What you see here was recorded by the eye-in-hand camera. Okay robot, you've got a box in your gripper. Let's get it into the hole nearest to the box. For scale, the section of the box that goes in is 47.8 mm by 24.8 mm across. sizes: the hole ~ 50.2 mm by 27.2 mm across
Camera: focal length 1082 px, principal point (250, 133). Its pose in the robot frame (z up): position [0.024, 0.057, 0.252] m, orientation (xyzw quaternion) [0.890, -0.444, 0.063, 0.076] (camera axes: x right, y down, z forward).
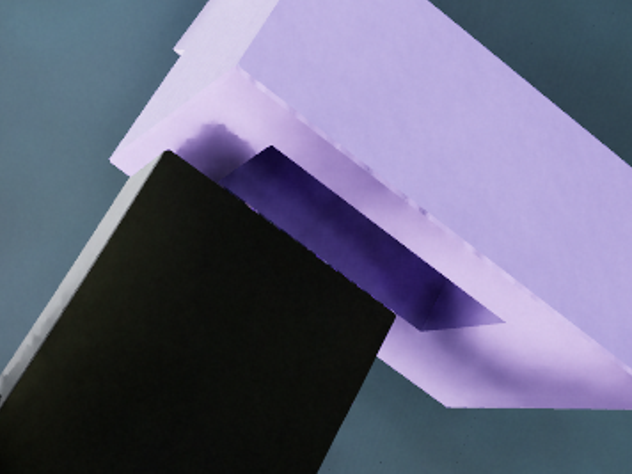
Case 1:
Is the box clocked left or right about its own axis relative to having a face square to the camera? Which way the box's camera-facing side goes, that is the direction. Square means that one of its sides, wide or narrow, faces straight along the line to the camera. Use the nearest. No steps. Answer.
Right
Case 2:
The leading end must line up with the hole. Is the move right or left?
Right
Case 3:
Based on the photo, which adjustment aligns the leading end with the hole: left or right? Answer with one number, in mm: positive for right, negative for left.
14.9
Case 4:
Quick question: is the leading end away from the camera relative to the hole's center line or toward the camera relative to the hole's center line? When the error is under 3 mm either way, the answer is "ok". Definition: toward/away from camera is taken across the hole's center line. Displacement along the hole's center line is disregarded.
ok
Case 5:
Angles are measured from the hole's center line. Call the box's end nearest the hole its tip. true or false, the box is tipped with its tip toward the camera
true
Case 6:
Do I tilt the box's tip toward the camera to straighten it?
No.
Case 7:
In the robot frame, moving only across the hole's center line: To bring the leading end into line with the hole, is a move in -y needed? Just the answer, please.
Yes
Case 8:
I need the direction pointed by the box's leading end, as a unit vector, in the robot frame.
[0.95, 0.01, -0.32]
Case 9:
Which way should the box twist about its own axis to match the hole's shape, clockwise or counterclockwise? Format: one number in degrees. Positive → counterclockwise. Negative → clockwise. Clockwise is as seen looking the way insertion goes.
1.2
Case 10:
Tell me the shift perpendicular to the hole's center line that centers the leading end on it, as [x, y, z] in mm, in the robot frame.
[1.3, -14.5, 3.3]
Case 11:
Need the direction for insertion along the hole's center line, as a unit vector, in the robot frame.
[0.93, 0.00, -0.36]
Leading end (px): (256, 239)
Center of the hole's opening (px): (353, 246)
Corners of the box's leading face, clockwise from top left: (124, 169), (168, 146), (397, 315), (331, 317)
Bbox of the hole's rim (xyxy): [211, 144, 506, 331]
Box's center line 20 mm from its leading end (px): (196, 340)
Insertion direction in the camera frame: [0.49, -0.77, 0.40]
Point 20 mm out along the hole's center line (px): (298, 345)
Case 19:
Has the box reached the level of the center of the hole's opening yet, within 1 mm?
No
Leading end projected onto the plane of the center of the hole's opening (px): (279, 201)
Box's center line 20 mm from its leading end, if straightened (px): (197, 339)
